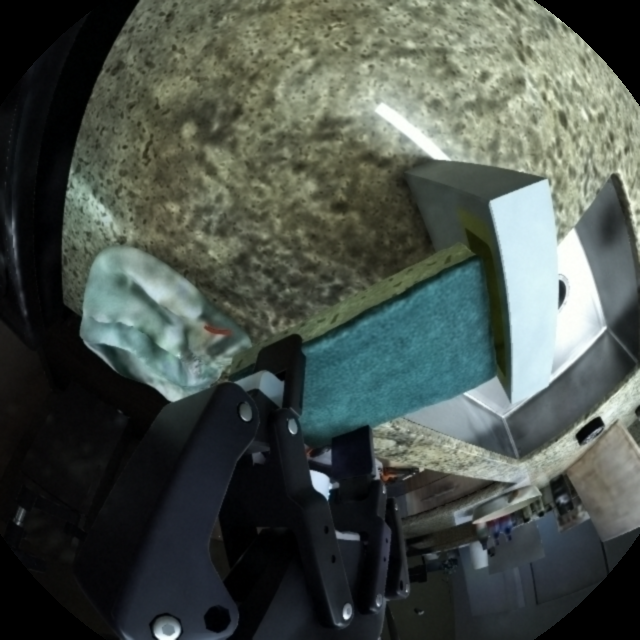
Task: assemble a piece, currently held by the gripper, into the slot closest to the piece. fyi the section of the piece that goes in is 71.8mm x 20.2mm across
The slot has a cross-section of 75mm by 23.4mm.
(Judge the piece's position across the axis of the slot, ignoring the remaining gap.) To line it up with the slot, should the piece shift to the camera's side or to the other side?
the camera's side

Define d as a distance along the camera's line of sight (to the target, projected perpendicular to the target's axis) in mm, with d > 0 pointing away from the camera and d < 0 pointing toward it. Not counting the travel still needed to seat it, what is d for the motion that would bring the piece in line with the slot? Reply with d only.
-3.2

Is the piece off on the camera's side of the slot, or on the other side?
the other side

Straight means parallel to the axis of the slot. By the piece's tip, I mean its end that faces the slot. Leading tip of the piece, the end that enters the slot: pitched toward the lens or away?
Away

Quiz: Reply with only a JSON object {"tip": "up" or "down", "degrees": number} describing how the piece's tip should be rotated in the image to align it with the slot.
{"tip": "down", "degrees": 3.0}

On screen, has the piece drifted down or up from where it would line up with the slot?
Down

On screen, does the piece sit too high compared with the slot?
No

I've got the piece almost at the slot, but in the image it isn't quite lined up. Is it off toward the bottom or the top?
bottom
